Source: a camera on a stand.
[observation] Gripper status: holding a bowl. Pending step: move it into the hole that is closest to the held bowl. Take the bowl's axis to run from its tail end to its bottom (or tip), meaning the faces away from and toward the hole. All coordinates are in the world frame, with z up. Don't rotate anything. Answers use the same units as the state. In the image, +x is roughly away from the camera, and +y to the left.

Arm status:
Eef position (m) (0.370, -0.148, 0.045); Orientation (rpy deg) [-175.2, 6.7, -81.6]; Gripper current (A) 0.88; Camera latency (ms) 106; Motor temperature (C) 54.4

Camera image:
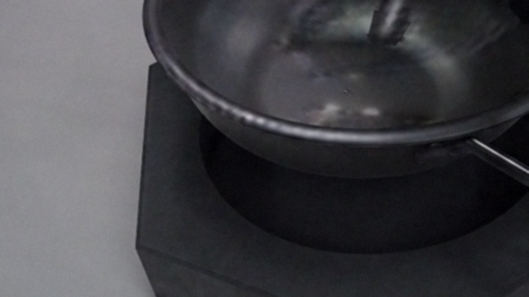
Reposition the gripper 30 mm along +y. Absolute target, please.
(0.370, -0.118, 0.045)

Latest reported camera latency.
106 ms
